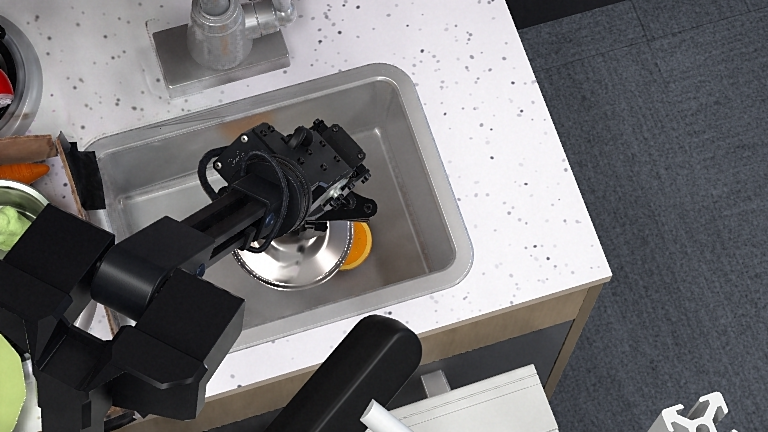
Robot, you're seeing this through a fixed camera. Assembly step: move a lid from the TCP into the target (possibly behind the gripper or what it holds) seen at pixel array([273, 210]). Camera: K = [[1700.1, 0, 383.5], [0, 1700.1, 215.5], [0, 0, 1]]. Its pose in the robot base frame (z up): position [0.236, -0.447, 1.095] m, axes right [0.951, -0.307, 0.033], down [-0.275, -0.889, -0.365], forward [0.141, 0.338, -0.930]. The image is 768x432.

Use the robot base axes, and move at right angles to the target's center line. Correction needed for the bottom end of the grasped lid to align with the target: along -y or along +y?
+y
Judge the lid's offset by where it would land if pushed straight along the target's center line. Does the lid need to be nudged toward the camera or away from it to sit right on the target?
Away from it
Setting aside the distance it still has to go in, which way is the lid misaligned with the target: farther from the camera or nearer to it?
Nearer
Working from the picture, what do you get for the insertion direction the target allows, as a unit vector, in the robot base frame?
[0.00, 0.00, -1.00]
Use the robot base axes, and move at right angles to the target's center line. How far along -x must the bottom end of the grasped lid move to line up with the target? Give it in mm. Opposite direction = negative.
6
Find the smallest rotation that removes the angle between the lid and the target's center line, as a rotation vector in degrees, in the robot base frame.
[-6, -5, 0]
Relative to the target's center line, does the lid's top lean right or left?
right
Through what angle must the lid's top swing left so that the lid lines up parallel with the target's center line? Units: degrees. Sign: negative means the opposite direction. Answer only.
7
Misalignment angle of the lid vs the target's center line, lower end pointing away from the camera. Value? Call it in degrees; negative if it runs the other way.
5
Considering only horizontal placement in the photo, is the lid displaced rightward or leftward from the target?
It's displaced rightward.
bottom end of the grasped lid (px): [289, 229]
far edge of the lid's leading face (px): [286, 173]
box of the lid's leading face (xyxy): [231, 174, 347, 285]
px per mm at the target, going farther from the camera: 1.3
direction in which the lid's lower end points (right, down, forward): [-0.15, 0.29, 0.94]
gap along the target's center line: 7 mm
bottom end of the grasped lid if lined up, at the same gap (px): [273, 206]
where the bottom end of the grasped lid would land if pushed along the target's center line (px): [289, 232]
